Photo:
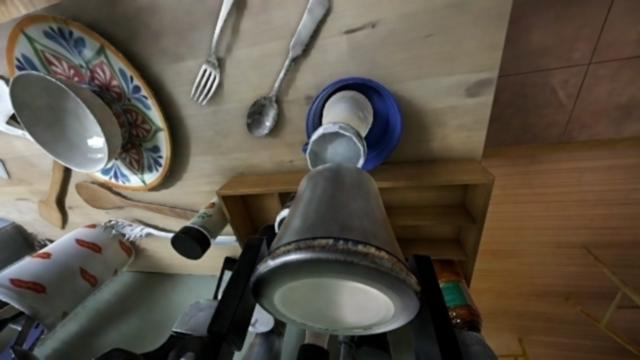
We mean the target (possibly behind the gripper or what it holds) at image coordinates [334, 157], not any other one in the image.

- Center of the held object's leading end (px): (337, 195)
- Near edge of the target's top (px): (341, 129)
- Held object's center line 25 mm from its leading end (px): (336, 228)
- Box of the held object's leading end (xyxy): [298, 162, 378, 222]
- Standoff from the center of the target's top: 40 mm
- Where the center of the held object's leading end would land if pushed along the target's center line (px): (343, 167)
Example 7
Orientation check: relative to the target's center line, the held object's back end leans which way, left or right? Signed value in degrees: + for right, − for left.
+6
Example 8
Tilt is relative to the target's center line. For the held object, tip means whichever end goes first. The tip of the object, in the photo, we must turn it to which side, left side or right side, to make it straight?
right
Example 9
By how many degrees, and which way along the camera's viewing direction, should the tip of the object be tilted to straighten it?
8° away from the camera
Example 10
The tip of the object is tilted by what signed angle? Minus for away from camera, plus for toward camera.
+8°
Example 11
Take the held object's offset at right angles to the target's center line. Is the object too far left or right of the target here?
right
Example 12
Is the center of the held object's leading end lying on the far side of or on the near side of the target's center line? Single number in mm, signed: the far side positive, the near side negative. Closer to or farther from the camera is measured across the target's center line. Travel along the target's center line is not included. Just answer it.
+6
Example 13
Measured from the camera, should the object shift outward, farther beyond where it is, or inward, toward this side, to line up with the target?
Inward
